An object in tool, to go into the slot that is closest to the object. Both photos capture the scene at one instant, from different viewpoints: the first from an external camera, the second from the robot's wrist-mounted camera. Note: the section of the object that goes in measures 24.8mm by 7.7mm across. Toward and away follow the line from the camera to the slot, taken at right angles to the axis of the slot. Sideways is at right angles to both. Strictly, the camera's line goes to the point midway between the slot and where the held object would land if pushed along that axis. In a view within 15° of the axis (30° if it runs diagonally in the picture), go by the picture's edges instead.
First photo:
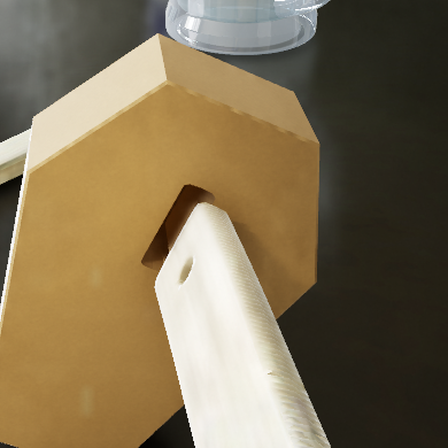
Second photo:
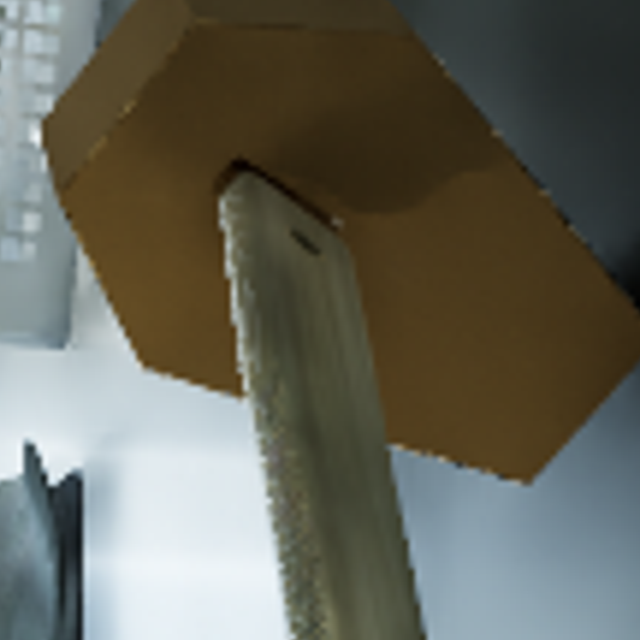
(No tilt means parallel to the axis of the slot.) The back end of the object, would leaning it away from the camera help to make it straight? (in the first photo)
Yes

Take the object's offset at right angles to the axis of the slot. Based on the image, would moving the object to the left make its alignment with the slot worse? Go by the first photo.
No

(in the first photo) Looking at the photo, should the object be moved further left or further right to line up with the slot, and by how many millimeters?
Further left, 2 mm

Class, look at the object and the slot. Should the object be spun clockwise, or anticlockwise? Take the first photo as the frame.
anticlockwise

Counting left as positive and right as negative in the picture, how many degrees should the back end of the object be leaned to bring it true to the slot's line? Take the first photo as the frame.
3°
